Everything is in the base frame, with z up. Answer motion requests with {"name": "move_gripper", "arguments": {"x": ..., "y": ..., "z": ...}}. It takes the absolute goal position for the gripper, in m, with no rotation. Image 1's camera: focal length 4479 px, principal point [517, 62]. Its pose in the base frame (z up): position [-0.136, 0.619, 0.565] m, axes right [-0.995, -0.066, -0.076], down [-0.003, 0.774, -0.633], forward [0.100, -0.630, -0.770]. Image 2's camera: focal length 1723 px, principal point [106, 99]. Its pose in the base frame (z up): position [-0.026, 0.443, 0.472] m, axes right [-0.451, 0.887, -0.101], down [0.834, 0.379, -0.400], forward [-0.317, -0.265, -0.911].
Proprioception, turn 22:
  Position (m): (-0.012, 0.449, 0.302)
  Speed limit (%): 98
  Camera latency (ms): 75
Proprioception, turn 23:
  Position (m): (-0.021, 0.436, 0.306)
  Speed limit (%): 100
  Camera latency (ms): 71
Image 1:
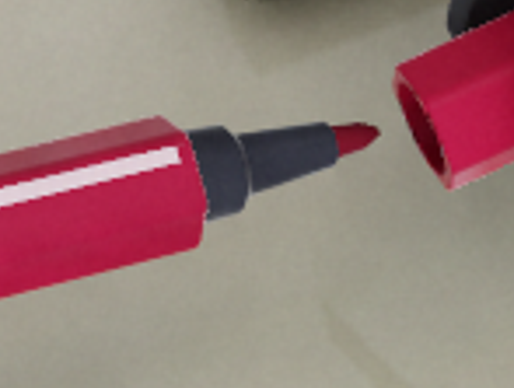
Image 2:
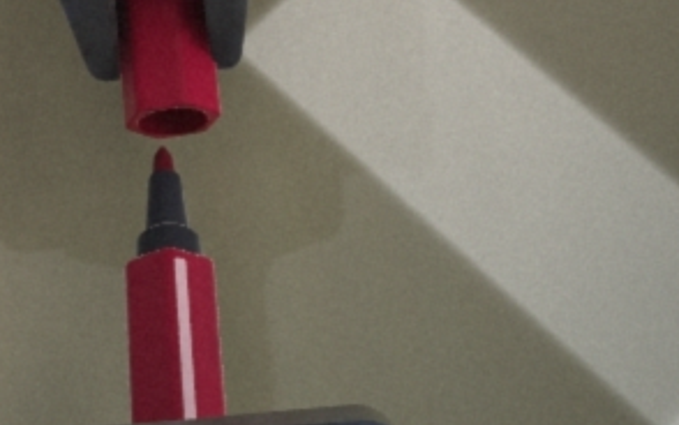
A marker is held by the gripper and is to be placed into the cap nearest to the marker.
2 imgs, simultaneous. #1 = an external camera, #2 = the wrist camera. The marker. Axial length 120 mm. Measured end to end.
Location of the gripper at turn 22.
(-0.012, 0.449, 0.302)

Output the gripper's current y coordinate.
0.436 m

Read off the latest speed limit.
100%
